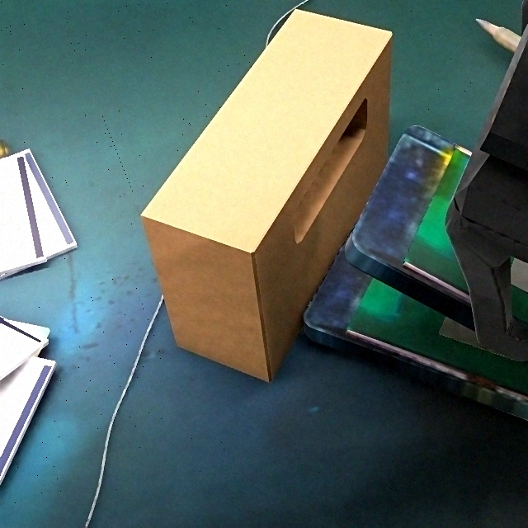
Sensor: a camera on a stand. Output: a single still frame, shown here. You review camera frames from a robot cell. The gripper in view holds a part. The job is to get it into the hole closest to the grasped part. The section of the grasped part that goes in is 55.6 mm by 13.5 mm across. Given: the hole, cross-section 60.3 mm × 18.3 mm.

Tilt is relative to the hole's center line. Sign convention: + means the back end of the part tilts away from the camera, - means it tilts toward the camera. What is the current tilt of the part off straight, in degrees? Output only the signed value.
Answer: +16
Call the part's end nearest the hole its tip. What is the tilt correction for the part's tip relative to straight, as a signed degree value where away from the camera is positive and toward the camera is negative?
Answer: +16°
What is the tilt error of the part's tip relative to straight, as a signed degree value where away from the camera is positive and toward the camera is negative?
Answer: -16°
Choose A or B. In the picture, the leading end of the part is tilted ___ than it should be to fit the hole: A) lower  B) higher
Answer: B
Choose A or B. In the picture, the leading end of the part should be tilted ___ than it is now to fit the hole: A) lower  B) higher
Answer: A
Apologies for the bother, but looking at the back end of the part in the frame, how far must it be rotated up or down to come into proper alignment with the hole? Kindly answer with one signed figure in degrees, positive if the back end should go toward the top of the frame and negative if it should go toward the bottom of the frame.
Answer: +11°
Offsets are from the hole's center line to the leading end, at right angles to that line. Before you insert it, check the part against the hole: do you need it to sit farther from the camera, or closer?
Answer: Farther
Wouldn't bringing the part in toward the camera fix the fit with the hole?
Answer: No
